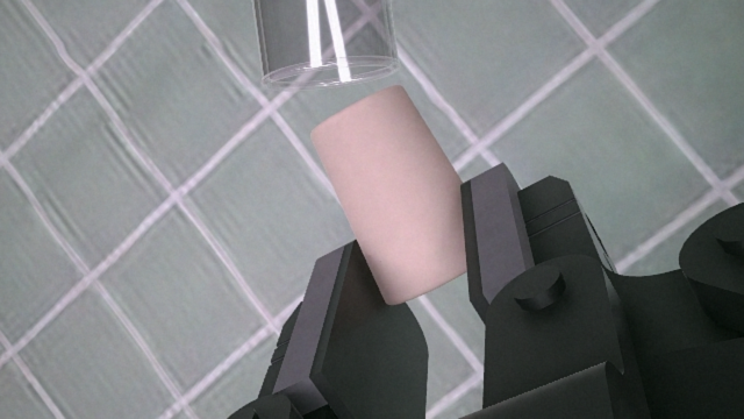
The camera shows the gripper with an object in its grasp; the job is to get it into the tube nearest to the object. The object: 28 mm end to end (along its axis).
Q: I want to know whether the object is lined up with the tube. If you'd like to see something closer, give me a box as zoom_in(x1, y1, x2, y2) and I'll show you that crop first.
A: zoom_in(150, 0, 530, 380)
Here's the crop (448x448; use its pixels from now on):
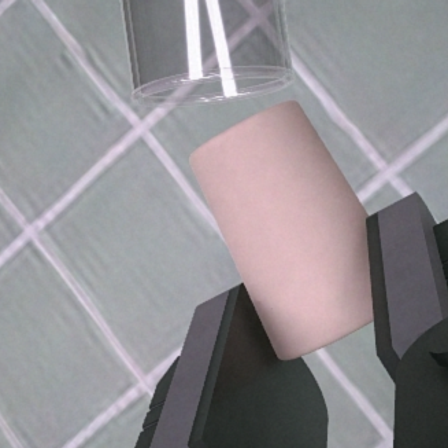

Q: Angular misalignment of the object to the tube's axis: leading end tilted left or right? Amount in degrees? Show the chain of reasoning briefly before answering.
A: Leading end at (241, 128)
20 mm back along its center line: (317, 270)
If it were straight, that would be at (262, 288)
The difference has a component of 56.2 px right
At about 8.02 px/mm, that's 56.2 / 8.02 = 7.0 mm
Its tail end leans asin(7.0 / 20) = 20° that way, so its leading end points left
=> left, 20°

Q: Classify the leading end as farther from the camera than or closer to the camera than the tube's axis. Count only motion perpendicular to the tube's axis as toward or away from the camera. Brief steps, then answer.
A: Leading end at (241, 128), tube at (214, 93)
Gap along the axis ≈ 4.1 mm
Pushed straight in, it lands at (236, 95)
Its miss has a component of 4.9 px farther from the camera
Scale that way ≈ 1.16 px/mm
Offset = 4.9 / 1.16 = 4.2 mm
=> farther

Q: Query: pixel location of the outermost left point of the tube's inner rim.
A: (142, 102)

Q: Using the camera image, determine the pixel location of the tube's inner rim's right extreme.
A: (285, 83)

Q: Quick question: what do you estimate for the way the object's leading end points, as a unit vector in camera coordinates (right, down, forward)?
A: [-0.47, -0.88, -0.01]

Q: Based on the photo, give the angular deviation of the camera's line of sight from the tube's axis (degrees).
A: 82°
